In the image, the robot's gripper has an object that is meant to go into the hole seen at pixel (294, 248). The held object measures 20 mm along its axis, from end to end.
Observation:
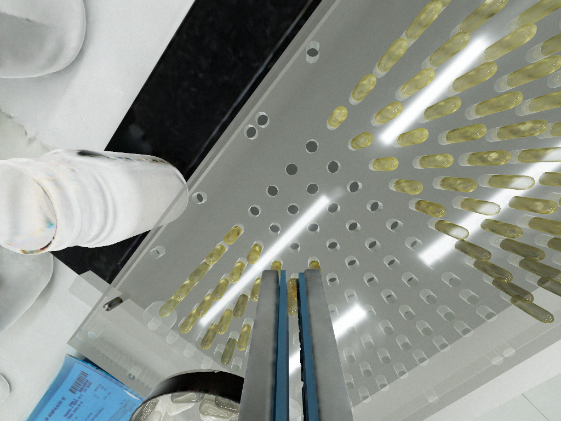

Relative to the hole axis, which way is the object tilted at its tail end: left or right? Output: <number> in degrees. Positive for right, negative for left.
1

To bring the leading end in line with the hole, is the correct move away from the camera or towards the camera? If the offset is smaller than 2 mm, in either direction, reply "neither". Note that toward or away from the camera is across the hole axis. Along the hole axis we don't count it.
towards

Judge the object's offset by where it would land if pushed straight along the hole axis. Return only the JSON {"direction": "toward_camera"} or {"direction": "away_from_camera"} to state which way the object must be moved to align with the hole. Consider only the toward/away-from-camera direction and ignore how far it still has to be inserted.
{"direction": "toward_camera"}

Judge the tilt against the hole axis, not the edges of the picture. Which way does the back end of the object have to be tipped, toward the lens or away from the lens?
Toward the lens

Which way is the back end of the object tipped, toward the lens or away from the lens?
Away from the lens
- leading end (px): (292, 281)
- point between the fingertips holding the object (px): (291, 286)
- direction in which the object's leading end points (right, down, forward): [0.07, -0.27, 0.96]
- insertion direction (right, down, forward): [0.08, -0.22, 0.97]
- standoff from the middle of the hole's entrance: 18.8 mm
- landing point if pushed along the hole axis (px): (293, 262)
